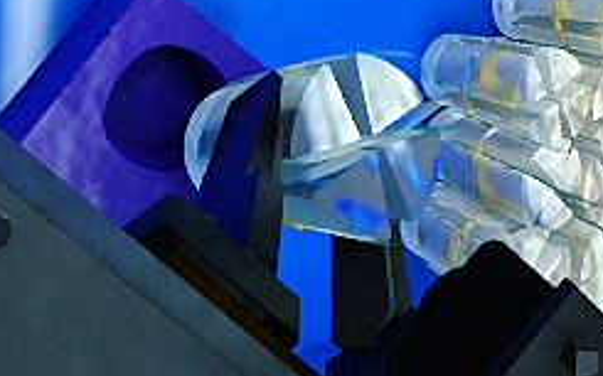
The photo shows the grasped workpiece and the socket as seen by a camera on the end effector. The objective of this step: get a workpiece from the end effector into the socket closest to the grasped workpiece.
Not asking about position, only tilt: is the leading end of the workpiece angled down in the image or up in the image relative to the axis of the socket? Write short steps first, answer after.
Leading end at (236,145)
50 mm back along its center line: (326,143)
If it were straight, that would be at (310,200)
The difference has a component of 51.1 px up in the image
At about 3.96 px/mm, that's 51.1 / 3.96 = 12.9 mm
Its tail end leans asin(12.9 / 50) = 15° that way, so its leading end points down in the image
Answer: Down
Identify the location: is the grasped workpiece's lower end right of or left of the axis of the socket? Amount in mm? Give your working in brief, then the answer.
Leading end at (236,145), socket at (168,108)
Gap along the axis ≈ 18.7 mm
Pushed straight in, it lands at (215,129)
Its miss has a component of 47.4 px right
Scale that way ≈ 2.91 px/mm
Offset = 47.4 / 2.91 = 16.3 mm
Answer: Right, 16.3 mm
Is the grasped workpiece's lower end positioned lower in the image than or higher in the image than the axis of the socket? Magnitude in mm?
Lower, 9.3 mm
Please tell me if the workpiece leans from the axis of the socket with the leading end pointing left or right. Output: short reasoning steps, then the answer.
Leading end at (236,145)
50 mm back along its center line: (326,143)
If it were straight, that would be at (310,200)
The difference has a component of 20.0 px right
At about 3.55 px/mm, that's 20.0 / 3.55 = 5.6 mm
Its tail end leans asin(5.6 / 50) = 6° that way, so its leading end points left
Answer: Left
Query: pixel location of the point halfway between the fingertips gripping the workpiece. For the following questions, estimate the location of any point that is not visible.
(312,146)
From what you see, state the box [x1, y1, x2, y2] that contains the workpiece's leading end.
[182, 86, 285, 206]
